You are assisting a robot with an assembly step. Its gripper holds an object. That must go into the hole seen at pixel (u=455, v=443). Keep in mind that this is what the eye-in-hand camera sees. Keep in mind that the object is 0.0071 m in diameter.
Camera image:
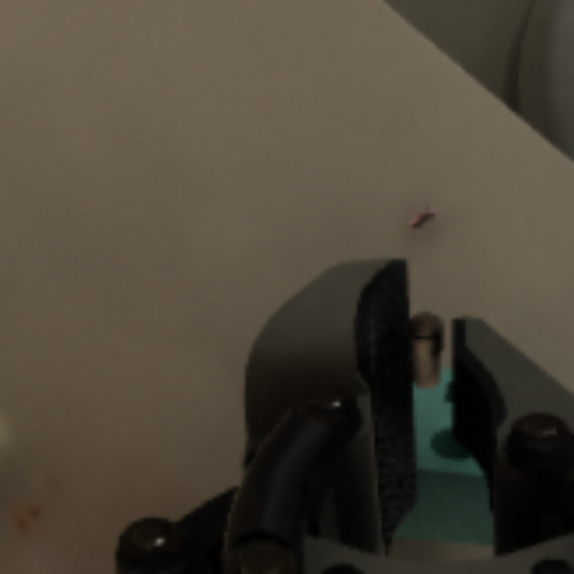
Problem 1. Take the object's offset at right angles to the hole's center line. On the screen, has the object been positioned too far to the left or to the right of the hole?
It has been positioned too far to the left.
